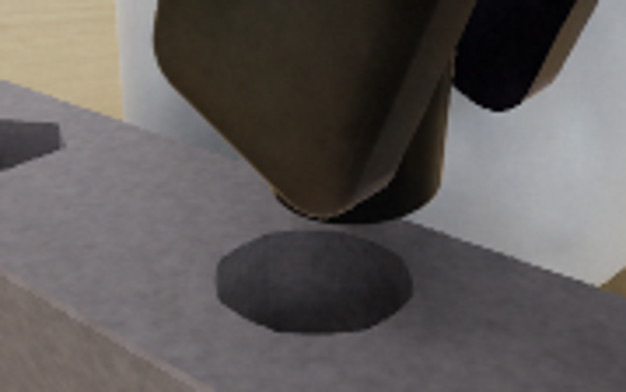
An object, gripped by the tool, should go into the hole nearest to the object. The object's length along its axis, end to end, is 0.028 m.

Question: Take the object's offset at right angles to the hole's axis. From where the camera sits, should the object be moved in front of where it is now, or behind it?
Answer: in front
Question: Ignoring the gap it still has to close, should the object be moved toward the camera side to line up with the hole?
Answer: Yes
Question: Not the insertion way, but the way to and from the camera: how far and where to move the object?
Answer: 2.5 mm closer to the camera
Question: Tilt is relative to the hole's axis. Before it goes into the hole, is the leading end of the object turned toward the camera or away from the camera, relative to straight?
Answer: away
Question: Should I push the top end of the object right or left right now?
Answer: Right
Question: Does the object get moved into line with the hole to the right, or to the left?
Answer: left
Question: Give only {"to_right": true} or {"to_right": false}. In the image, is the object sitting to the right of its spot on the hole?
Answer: {"to_right": true}
